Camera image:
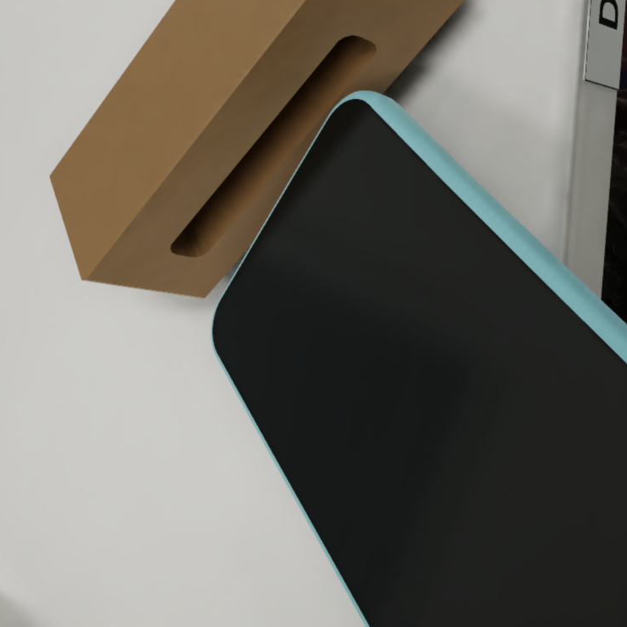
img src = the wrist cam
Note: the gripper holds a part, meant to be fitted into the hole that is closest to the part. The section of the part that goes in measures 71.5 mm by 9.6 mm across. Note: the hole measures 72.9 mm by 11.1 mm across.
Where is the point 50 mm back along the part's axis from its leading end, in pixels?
[388, 348]
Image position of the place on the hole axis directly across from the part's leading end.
[290, 199]
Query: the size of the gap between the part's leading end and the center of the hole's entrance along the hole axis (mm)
14.8 mm
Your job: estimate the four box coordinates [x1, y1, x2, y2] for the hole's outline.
[175, 36, 371, 255]
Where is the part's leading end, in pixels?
[284, 210]
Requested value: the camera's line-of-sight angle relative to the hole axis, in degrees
49.6°
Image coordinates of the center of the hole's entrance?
[268, 154]
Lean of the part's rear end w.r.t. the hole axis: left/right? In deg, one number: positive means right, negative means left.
7.5
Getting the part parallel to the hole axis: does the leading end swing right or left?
right
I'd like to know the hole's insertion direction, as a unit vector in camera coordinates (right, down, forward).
[-0.42, -0.73, 0.55]
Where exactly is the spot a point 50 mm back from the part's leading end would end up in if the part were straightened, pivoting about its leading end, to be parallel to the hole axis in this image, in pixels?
[371, 391]
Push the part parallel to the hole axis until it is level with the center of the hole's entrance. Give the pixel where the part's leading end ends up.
[262, 165]
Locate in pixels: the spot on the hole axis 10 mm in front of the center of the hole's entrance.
[283, 184]
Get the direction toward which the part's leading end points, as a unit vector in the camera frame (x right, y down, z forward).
[-0.49, -0.54, 0.69]
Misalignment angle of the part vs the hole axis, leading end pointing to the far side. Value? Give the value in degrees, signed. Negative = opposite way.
12.2
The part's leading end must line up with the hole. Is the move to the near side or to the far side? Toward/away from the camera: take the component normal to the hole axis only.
near side
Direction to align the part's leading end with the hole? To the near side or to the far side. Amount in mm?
near side, 2.7 mm
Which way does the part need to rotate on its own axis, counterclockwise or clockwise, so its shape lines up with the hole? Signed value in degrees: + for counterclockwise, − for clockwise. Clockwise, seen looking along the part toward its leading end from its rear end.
-0.8
